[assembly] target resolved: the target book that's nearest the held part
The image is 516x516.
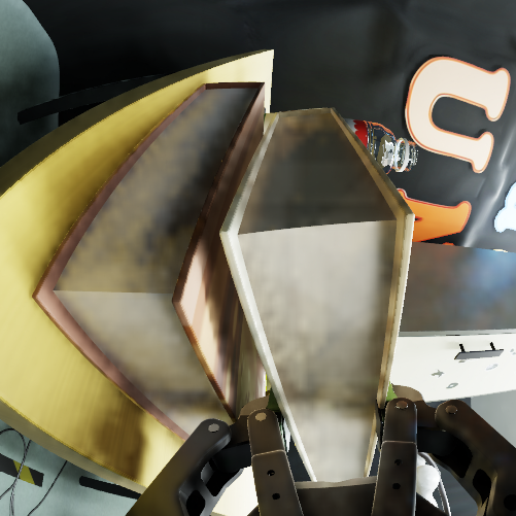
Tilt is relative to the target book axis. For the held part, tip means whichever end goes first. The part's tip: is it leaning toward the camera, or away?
away

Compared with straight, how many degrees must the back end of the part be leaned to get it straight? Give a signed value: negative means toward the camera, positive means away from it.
+7.4°

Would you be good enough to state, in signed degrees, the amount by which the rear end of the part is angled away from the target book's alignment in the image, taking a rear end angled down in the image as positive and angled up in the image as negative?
-6.2°

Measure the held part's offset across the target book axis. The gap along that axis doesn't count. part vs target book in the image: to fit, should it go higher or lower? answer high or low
high
